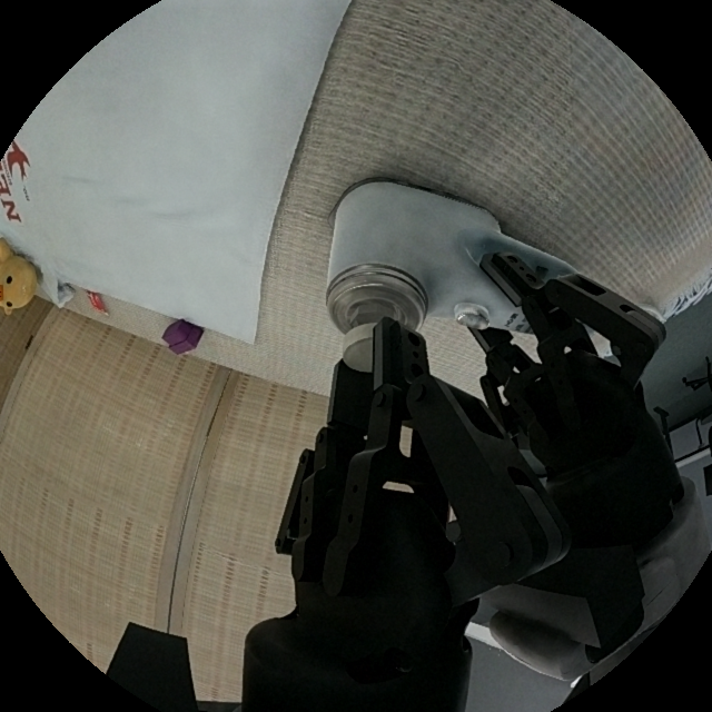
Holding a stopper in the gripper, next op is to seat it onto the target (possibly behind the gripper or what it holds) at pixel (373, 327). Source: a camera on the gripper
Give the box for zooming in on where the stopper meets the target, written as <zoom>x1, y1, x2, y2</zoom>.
<zoom>310, 260, 430, 380</zoom>
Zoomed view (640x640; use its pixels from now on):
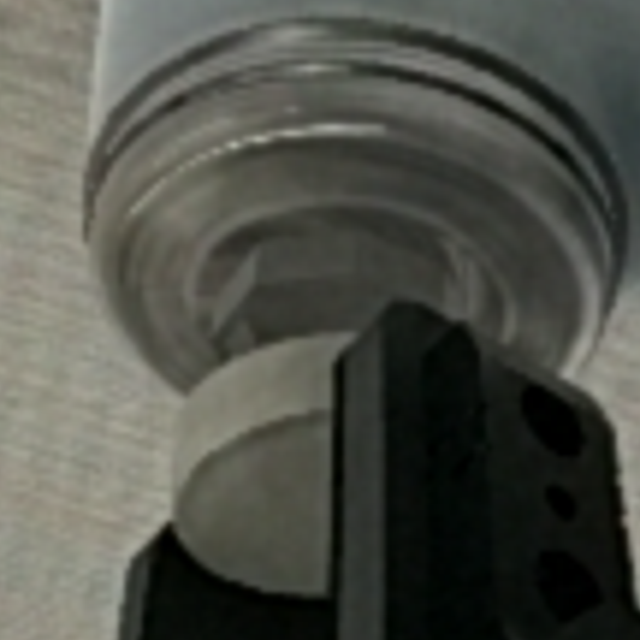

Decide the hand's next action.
Tilt the stopper's rear end 11.3 degrees left and 2.8 degrees away from the camera, pivoting on its leading end. Move the stopper 2.9 mm towards the camera. Then push it straight on.

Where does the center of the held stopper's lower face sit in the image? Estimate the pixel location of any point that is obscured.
[328, 440]

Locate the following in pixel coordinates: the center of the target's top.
[338, 358]

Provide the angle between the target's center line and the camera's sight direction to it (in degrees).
51.5 degrees

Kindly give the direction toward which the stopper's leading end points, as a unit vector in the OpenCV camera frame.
[-0.06, -0.82, 0.57]

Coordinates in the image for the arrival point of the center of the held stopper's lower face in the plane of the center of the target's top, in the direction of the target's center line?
[336, 377]

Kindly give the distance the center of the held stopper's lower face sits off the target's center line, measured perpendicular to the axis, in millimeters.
2.9 mm
